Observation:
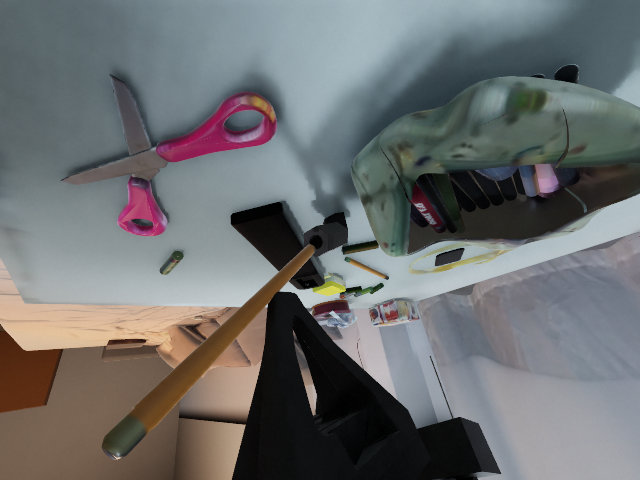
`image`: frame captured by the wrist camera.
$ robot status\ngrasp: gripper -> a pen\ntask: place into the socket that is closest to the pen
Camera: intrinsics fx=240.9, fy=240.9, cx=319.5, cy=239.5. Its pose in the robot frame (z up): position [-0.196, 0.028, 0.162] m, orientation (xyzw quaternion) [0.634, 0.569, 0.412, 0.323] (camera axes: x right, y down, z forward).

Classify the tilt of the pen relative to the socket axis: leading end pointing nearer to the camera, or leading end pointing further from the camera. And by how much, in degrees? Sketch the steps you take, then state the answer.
Leading end at (311, 248)
50 mm back along its center line: (280, 279)
If it were straight, that would be at (267, 264)
The difference has a component of 6.3 px nearer to the camera
At about 1.44 px/mm, that's 6.3 / 1.44 = 4.4 mm
Its rear end leans asin(4.4 / 50) = 5° that way, so its leading end points further from the camera
Answer: 5° further
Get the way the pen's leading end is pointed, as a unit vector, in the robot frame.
[0.67, 0.39, -0.63]
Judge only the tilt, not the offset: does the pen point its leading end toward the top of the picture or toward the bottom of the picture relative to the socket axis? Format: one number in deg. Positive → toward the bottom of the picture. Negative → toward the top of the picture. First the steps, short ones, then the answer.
Leading end at (311, 248)
50 mm back along its center line: (280, 279)
If it were straight, that would be at (267, 264)
The difference has a component of 18.5 px toward the bottom of the picture
At about 1.85 px/mm, that's 18.5 / 1.85 = 10.0 mm
Its rear end leans asin(10.0 / 50) = 12° that way, so its leading end points toward the top of the picture
Answer: -12
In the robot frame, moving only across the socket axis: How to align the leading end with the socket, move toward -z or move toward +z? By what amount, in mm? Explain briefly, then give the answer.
Move toward the bottom of the picture ≈ -3.7 mm, along [0.43, 0.18, 0.89]
Move further from the camera ≈ 0.3 mm, along [0.53, -0.84, -0.09]
z: -3.7 × 0.89 + 0.3 × -0.09 = -3.3 mm
Answer: 3.3 mm -z
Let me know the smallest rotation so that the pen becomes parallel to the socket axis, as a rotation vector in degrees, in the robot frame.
[8, -9, 3]
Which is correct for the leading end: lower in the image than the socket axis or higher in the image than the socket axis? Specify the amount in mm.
3.7 mm lower
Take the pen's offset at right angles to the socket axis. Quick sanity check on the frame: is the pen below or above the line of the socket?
Below
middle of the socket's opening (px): (315, 241)
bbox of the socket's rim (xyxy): [309, 234, 322, 249]
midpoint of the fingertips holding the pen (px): (282, 292)
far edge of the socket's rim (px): (309, 244)
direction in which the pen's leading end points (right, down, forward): [0.30, -0.30, 0.91]
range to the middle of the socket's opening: 18.5 cm
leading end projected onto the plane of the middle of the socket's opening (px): (317, 246)
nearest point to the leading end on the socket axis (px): (309, 244)
